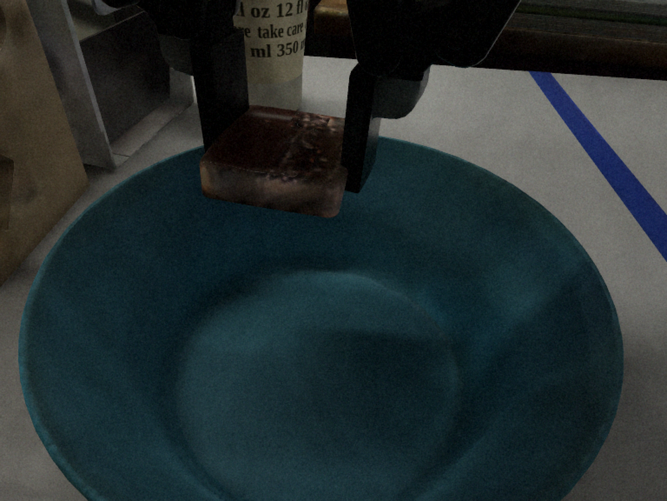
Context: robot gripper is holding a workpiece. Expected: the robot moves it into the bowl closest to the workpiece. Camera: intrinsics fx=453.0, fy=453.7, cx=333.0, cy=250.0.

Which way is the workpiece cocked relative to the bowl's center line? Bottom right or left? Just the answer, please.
left

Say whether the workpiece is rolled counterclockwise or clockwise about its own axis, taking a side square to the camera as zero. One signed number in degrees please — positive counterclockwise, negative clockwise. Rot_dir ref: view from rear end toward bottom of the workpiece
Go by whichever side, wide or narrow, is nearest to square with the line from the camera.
-13

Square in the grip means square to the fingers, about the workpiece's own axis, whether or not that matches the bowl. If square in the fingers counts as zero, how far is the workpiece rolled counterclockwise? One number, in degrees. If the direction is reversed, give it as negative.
9

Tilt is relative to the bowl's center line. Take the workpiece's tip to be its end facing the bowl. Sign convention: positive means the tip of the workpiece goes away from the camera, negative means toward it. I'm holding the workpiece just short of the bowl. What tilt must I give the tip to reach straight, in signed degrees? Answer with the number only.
4

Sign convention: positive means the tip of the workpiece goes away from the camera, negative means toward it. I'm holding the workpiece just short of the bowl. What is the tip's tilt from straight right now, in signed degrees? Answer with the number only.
-4

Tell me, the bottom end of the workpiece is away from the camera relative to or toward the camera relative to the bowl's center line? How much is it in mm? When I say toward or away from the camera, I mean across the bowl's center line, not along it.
away, 27.8 mm

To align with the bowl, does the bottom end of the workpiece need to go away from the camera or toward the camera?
toward

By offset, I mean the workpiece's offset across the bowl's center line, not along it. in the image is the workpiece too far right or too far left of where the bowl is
too far left

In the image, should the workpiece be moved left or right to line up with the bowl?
Right
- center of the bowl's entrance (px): (329, 257)
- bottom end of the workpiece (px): (284, 175)
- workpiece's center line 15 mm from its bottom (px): (284, 134)
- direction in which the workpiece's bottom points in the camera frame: [-0.08, 0.79, 0.61]
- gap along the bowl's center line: 13.3 mm
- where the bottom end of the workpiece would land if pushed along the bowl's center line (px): (285, 206)
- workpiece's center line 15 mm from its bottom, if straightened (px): (283, 136)
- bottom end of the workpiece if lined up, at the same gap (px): (331, 225)
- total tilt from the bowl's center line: 4°
